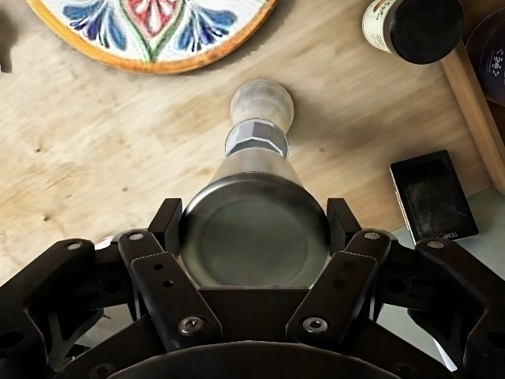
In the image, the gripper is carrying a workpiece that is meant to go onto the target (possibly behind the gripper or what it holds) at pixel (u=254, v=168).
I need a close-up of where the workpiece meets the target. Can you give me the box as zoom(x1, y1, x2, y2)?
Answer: zoom(160, 90, 350, 280)
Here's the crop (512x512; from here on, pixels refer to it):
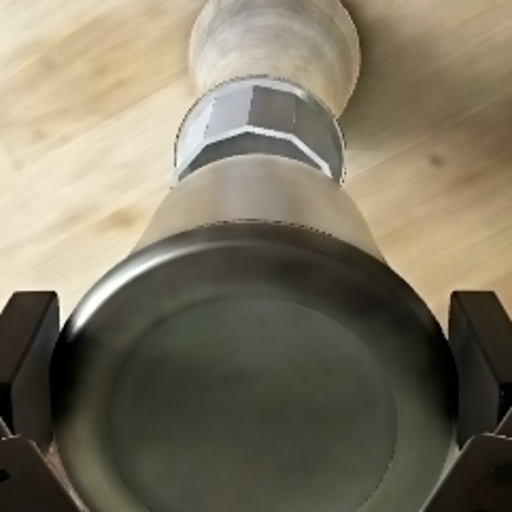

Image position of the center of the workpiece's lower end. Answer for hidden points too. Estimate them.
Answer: (258, 264)

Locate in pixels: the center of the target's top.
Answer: (253, 210)

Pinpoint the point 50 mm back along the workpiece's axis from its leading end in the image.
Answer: (253, 386)

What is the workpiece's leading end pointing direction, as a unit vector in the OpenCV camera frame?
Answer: [0.02, -0.40, 0.91]

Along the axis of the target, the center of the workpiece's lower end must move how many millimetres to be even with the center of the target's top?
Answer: 42.3 mm

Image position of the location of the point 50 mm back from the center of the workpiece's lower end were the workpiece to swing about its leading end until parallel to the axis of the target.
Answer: (245, 382)

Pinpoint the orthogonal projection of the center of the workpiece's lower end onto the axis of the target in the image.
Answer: (244, 280)

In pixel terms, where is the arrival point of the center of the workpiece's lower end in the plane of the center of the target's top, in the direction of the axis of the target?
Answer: (265, 196)

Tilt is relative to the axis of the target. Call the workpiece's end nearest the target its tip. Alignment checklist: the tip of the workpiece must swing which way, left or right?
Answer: right

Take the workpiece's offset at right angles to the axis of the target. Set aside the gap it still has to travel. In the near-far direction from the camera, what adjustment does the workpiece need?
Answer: Move it farther from the camera.

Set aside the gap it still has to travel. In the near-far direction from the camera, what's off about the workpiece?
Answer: It's too near the camera.

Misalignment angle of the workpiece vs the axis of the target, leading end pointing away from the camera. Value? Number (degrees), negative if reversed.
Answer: -1
